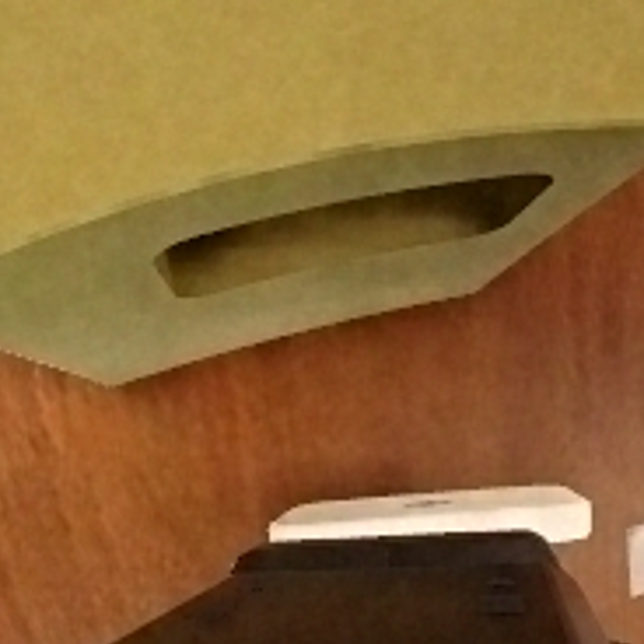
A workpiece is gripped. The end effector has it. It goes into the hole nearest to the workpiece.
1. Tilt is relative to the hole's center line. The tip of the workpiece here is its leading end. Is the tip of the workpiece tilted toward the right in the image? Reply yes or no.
yes
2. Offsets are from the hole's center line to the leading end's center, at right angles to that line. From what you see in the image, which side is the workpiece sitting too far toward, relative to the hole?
The right
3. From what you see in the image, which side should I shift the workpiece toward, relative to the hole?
The left
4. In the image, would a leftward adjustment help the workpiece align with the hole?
Yes
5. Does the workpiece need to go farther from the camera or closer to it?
Closer to the camera, by 20.3 mm.
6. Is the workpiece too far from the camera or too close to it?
Too far from the camera, by 20.3 mm.
